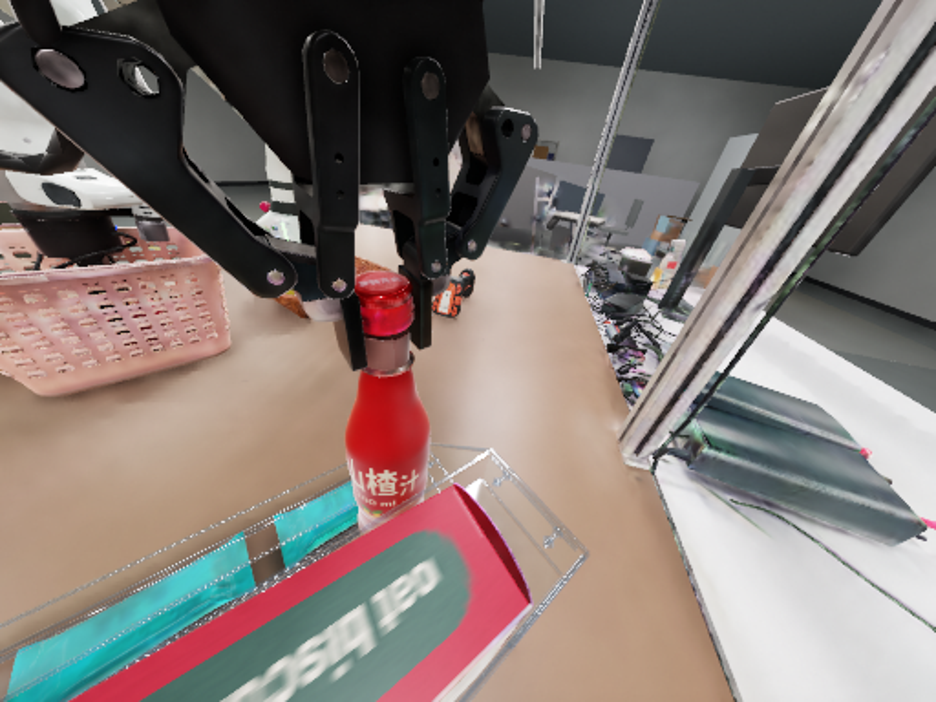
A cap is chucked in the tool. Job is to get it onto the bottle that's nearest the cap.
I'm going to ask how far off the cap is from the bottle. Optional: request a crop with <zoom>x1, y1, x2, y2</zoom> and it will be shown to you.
<zoom>320, 210, 510, 400</zoom>
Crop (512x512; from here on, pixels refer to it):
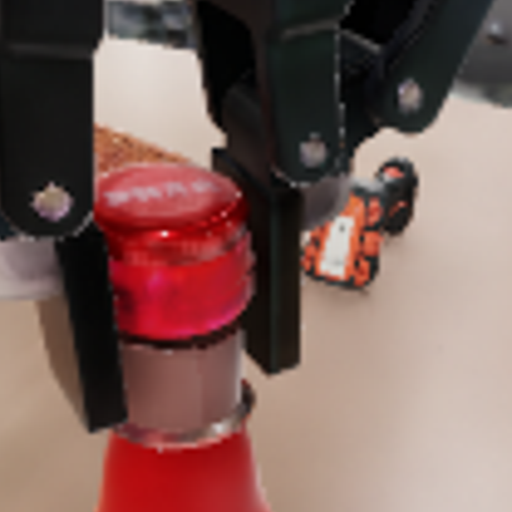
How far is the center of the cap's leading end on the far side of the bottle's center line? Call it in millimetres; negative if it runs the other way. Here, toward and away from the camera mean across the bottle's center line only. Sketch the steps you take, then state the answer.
Lower end at [172, 291], bottle at [175, 317]
Gap along the axis ≈ 4.4 mm
Pushed straight on, it lands at [172, 313]
Its miss has a component of 4.5 px further from the camera
Scale that way ≈ 2.72 px/mm
Offset = 4.5 / 2.72 = 1.7 mm
So: 1.7
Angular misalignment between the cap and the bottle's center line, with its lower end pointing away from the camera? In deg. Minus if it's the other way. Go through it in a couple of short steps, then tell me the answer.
If it were straight, the cap would be seen about 63° from end-on
It's seen about 57° from end-on
Its back end leans 63 - 57 = 6° nearer to the camera, so its lower end points further from the camera
So: 6
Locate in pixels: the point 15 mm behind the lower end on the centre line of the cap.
[164, 215]
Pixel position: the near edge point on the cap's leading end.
[174, 339]
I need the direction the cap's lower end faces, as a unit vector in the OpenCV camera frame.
[-0.10, 0.77, 0.63]
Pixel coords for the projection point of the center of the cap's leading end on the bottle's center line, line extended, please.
[174, 296]
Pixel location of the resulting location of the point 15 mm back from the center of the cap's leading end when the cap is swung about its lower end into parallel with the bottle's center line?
[169, 211]
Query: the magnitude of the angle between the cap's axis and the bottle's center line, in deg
7°
